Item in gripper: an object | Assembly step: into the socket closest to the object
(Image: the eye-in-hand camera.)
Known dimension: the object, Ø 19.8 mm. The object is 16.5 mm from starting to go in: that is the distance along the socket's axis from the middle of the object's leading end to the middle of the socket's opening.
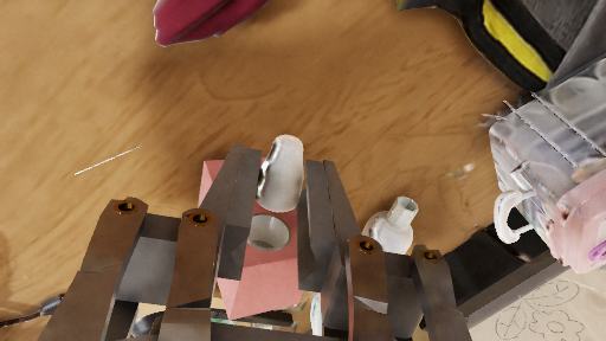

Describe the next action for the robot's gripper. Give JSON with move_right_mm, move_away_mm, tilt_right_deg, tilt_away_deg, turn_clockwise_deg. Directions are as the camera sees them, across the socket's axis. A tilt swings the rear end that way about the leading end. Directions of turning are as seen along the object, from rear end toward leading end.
{"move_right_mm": 0.2, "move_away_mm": -3.3, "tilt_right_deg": 2, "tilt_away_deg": -6, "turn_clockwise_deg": 0}
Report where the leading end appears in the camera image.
(275, 200)
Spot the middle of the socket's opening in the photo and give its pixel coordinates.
(266, 231)
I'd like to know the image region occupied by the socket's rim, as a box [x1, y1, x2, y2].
[243, 214, 288, 248]
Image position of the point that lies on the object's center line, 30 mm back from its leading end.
(291, 140)
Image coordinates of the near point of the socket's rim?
(261, 248)
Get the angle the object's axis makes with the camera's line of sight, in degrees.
55°
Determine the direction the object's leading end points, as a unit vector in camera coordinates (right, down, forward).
[-0.24, 0.83, 0.50]
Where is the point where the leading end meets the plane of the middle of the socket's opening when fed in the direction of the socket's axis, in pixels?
(267, 226)
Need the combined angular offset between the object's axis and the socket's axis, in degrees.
6°
